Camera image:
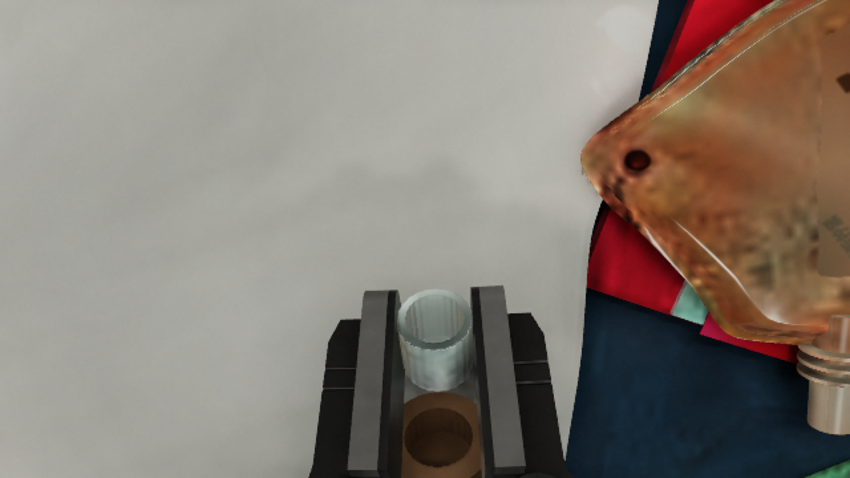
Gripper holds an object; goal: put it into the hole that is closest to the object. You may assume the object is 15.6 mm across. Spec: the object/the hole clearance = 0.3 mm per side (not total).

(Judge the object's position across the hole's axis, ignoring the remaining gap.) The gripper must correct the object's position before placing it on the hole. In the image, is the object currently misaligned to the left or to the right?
To the right

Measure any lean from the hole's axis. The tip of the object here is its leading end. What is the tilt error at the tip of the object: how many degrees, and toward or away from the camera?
10° away from the camera

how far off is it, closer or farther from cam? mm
farther, 4.3 mm

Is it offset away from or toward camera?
Away

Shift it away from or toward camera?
Toward
